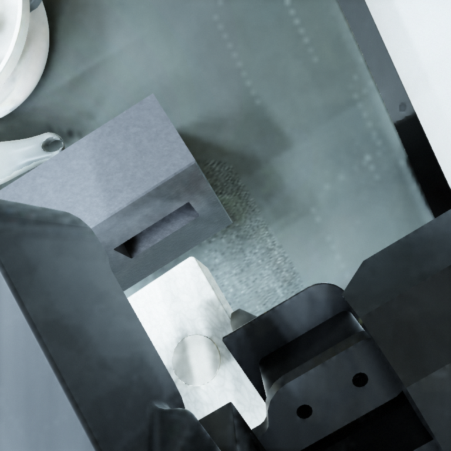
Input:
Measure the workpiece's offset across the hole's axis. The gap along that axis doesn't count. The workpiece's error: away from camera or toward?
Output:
Toward the camera.
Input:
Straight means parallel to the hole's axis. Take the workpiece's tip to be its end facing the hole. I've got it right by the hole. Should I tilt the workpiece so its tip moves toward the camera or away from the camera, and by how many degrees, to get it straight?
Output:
Tip toward the camera, 4°
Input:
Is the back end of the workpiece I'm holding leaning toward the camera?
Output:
Yes.
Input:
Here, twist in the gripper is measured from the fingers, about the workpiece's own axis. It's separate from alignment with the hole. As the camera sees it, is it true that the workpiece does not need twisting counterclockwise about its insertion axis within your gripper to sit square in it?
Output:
No
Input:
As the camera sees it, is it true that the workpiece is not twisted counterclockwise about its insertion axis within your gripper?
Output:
Yes
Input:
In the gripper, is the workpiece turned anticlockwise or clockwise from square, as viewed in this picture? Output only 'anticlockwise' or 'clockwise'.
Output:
clockwise
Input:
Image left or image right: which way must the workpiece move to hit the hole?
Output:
Image right
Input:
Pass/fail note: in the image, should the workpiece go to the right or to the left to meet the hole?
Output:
To the right
